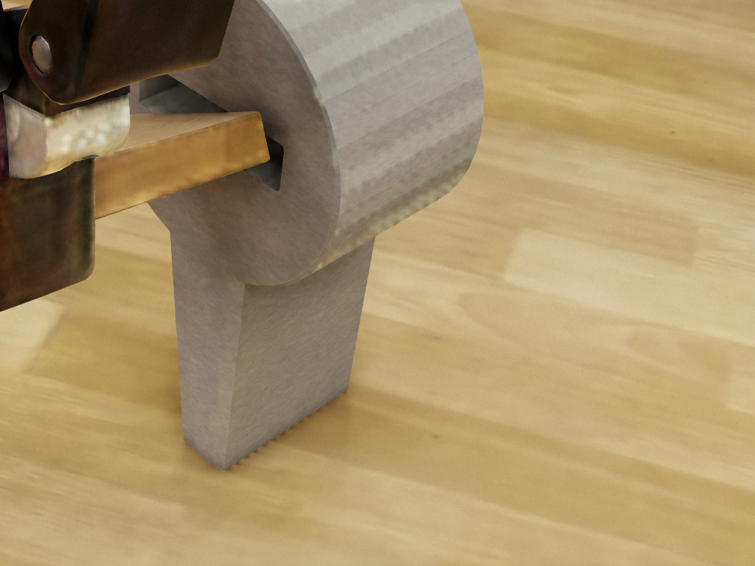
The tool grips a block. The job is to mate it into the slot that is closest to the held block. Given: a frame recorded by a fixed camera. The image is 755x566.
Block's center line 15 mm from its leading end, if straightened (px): [143, 163]
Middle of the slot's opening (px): [208, 124]

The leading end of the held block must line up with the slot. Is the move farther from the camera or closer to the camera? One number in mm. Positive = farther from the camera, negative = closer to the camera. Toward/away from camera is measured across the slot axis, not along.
2.8

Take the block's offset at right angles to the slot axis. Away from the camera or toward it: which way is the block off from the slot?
toward

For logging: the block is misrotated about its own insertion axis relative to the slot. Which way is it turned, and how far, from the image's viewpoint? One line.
counterclockwise 27 degrees
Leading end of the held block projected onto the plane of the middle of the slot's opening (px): [218, 127]
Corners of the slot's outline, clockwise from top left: [138, 55], [283, 146], [281, 195], [138, 103]

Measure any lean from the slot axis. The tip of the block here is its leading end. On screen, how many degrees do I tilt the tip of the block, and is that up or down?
7°, up

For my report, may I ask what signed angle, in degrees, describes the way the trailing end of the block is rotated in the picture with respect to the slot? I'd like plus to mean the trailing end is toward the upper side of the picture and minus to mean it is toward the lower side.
+7°

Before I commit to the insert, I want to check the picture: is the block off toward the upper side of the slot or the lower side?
It's off toward the lower side in the picture.

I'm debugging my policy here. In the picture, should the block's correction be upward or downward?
Upward
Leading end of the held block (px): [202, 134]
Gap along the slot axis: 4.2 mm

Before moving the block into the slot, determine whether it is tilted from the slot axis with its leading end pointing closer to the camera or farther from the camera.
Farther

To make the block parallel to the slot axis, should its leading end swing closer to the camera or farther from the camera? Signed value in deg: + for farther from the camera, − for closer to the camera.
-4
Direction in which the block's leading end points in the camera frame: [0.68, -0.29, 0.67]
